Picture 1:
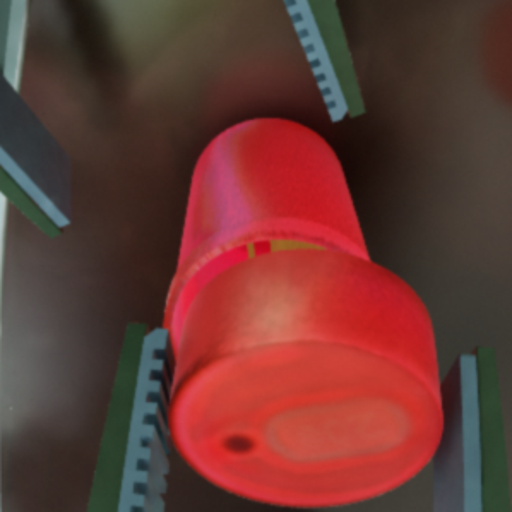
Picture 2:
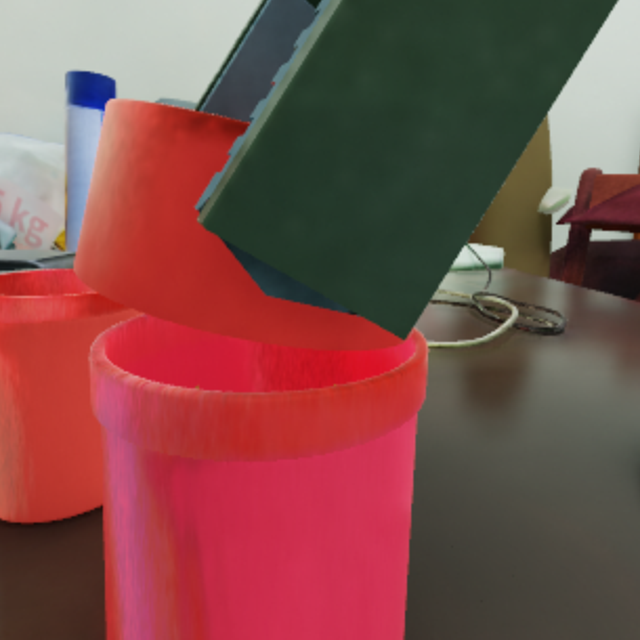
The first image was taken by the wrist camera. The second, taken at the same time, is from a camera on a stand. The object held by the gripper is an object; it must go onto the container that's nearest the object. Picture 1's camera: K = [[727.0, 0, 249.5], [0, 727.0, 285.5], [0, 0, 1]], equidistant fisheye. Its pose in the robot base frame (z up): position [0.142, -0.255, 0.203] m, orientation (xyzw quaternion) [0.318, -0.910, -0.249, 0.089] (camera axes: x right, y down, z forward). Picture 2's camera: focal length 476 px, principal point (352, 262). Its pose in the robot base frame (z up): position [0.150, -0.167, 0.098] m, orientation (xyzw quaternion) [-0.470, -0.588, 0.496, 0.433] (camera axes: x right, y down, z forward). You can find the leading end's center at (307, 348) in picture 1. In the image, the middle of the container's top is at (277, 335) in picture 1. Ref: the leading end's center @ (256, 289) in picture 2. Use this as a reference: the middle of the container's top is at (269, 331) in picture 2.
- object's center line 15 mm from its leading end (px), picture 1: (305, 405)
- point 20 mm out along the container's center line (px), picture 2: (271, 198)
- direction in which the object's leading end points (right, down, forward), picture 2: [-0.24, 0.96, 0.12]
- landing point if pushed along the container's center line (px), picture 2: (255, 322)
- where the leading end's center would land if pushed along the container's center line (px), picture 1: (305, 333)
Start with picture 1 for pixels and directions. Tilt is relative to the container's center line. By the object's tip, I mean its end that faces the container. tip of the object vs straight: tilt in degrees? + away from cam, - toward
-10°
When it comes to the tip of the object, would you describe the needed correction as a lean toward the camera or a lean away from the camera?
Away
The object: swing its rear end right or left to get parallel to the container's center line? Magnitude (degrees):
6° right
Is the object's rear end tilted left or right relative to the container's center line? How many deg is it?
6° left
